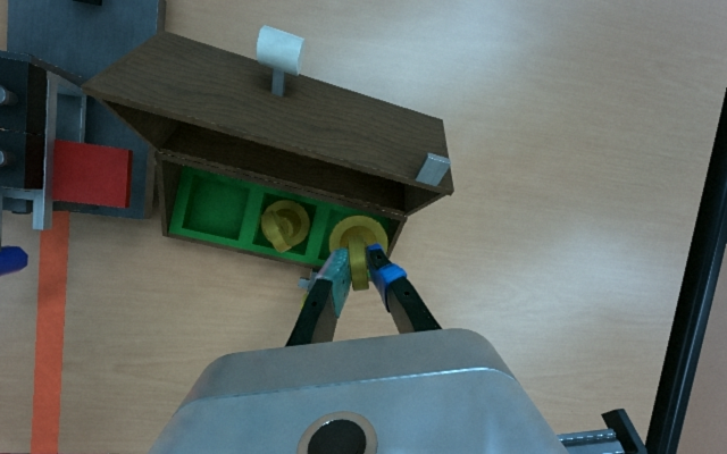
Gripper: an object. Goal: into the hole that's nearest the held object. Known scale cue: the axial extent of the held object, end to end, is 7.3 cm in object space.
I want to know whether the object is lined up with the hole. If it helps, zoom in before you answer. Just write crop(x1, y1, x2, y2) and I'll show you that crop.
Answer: crop(290, 160, 410, 280)
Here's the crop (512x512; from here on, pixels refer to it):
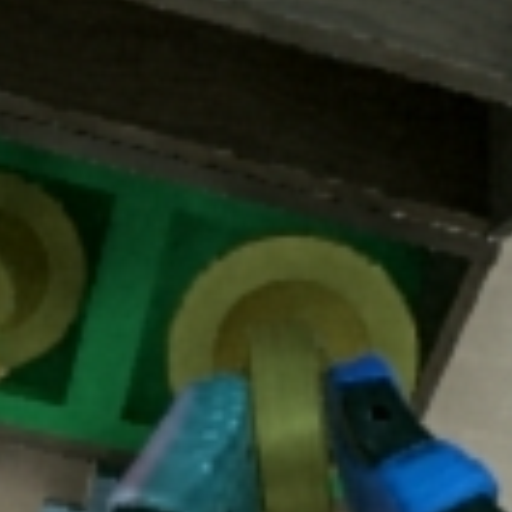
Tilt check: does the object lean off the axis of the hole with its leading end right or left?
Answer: right
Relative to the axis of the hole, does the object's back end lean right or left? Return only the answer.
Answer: left
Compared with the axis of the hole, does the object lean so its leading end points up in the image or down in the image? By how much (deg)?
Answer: 1° up
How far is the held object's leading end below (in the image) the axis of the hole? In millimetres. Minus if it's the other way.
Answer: -4.6
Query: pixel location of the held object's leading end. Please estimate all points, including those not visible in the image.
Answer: [292, 352]
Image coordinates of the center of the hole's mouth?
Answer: [252, 339]
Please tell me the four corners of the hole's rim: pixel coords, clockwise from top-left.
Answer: [172, 206], [384, 260], [329, 468], [118, 420]
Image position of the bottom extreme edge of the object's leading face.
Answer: [292, 471]
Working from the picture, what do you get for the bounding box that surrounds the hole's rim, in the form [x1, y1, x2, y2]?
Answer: [118, 206, 384, 468]
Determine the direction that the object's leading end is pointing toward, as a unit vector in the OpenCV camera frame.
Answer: [-0.02, -0.12, 0.99]
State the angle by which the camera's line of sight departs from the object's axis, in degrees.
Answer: 10
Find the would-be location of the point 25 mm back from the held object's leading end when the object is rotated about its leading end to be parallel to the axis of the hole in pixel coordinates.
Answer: [313, 379]
